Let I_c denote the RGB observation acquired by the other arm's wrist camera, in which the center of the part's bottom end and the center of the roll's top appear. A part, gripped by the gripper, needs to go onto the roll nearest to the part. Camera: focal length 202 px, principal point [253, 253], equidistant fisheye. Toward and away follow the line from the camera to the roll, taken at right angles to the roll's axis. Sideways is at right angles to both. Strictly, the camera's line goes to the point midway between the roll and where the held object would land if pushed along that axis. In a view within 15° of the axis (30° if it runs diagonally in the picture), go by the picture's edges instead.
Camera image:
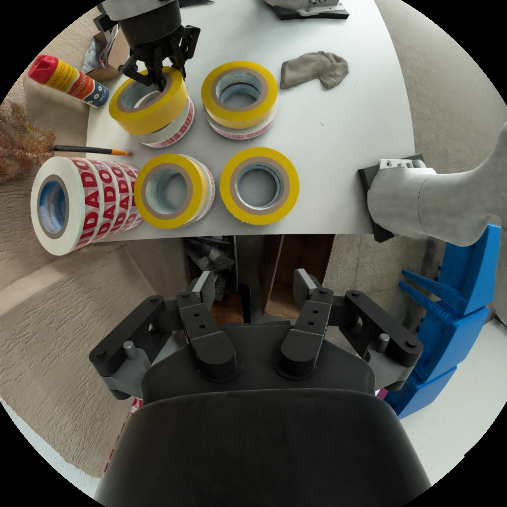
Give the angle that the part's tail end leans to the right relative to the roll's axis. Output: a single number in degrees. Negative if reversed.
14

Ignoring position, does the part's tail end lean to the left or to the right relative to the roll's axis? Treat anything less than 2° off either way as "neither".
Right

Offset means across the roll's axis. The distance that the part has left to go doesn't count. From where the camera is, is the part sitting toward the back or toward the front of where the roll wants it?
front

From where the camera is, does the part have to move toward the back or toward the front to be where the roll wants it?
back

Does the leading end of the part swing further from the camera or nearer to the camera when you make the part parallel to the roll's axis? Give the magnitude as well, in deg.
Further, 11°

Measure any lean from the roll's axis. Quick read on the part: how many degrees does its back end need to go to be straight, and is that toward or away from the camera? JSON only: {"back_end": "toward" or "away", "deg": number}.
{"back_end": "toward", "deg": 11}

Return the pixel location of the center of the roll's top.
[155, 111]

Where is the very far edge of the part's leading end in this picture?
[135, 94]

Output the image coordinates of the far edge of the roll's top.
[137, 96]

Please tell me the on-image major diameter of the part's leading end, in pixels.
75 px

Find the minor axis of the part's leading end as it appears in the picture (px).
43 px

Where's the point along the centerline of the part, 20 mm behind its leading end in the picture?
[148, 98]

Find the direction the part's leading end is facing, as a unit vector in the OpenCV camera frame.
[-0.06, 0.02, 1.00]

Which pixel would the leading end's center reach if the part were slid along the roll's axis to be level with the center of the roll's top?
[162, 114]
